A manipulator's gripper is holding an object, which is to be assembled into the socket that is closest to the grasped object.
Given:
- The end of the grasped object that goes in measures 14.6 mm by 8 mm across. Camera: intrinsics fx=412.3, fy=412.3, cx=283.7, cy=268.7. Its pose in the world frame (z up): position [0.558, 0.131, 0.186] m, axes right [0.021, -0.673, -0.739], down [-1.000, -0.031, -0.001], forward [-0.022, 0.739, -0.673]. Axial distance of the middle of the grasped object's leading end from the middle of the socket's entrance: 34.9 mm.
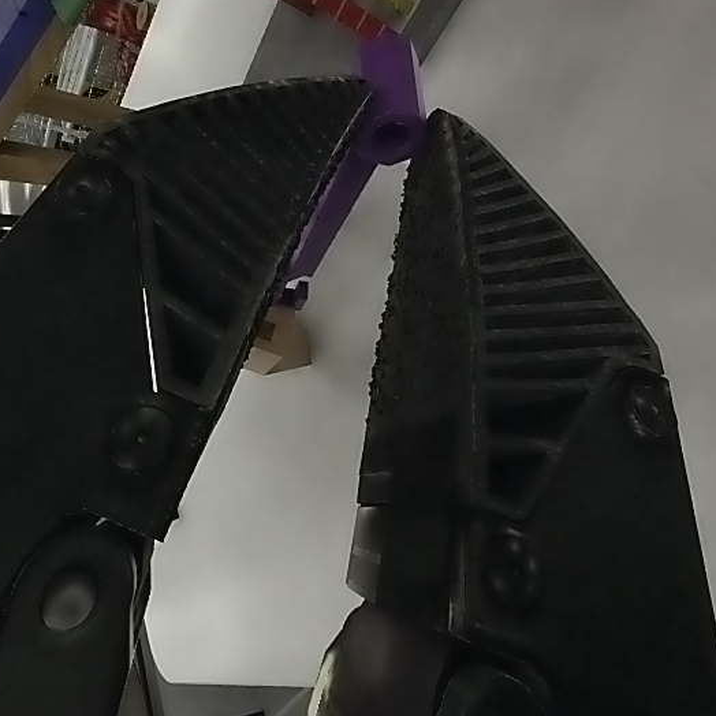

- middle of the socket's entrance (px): (258, 327)
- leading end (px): (284, 300)
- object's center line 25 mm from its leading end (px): (298, 272)
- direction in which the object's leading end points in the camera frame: [-0.20, 0.46, 0.86]
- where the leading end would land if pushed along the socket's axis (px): (269, 323)
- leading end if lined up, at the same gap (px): (271, 305)

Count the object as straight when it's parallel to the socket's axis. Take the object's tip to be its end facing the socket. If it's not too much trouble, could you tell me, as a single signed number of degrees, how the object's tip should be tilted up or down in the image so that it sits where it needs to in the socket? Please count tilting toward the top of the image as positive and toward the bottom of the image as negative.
+4°

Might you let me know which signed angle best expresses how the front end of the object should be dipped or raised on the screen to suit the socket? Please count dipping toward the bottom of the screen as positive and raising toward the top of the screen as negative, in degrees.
-4°

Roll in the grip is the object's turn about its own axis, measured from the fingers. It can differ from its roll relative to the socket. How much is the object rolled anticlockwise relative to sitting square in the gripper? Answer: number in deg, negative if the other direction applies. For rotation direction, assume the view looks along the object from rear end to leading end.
13

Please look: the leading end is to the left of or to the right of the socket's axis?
right

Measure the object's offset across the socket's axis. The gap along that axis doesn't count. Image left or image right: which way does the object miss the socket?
Image right

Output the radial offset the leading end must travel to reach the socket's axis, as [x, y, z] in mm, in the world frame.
[-2.1, 1.9, 5.3]

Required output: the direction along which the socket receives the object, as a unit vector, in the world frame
[-0.42, 0.79, -0.44]

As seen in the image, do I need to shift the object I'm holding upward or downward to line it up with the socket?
downward

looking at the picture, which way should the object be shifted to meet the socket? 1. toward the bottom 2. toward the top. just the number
1

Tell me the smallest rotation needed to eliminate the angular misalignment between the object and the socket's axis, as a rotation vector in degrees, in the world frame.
[0, -2, -4]

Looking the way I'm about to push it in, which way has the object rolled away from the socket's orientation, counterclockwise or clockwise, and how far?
Counterclockwise, 11°.

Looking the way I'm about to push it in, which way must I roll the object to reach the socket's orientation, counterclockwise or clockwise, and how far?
Clockwise, 11°.
